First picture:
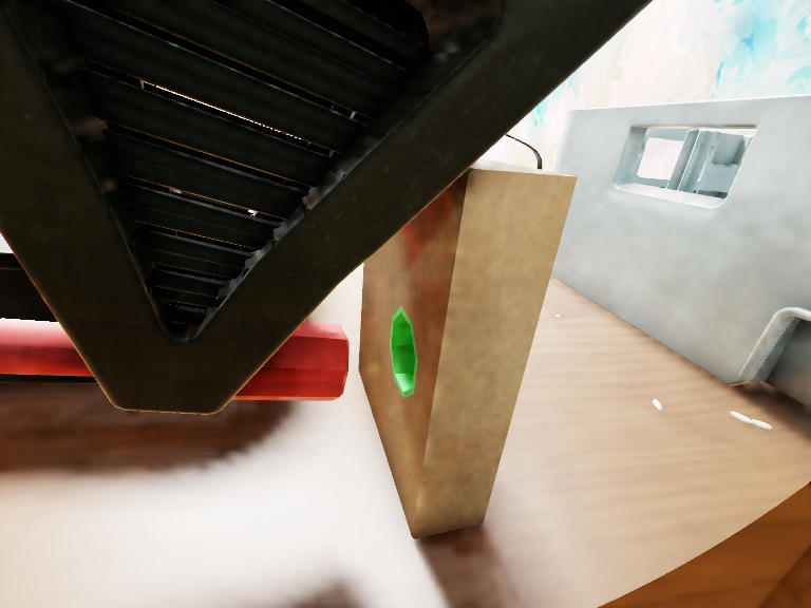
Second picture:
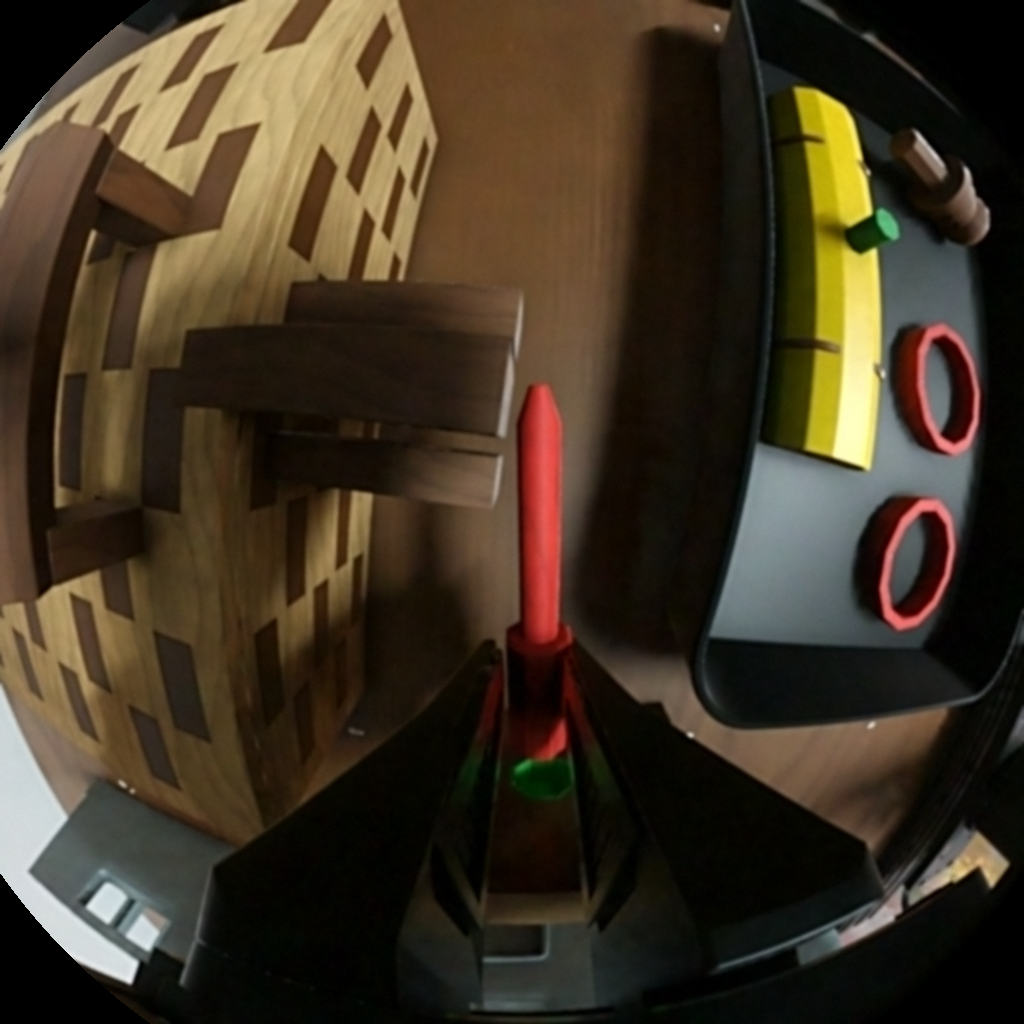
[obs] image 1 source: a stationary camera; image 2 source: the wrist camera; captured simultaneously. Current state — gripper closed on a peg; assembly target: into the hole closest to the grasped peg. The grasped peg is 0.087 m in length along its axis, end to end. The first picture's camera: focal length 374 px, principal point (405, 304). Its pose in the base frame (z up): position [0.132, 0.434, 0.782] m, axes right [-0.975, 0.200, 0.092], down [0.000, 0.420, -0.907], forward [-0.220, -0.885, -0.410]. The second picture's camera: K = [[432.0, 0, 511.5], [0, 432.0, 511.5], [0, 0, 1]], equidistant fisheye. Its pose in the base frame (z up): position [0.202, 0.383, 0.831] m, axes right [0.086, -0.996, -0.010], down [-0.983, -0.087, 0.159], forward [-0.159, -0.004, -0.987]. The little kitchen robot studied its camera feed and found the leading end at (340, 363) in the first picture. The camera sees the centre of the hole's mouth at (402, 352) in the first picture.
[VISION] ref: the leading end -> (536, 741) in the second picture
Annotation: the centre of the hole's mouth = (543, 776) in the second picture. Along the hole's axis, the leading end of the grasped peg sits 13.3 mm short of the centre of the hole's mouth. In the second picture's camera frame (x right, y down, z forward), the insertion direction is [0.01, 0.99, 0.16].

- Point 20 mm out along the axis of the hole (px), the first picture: (305, 360)
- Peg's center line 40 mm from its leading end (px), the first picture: (90, 350)
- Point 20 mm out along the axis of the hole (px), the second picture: (545, 721)
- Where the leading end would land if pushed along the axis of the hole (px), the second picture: (535, 776)
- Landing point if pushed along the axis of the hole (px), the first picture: (405, 357)

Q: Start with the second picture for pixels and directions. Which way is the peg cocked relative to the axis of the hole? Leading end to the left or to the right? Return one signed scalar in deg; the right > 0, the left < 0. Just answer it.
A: 0

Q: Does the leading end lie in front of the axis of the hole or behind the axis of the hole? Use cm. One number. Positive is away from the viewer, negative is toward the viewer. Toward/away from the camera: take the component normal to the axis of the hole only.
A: -0.02

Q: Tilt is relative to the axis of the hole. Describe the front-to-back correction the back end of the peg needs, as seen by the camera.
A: Leaning away from the camera

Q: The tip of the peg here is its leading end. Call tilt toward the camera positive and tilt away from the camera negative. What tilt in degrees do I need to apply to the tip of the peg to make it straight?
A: +10°
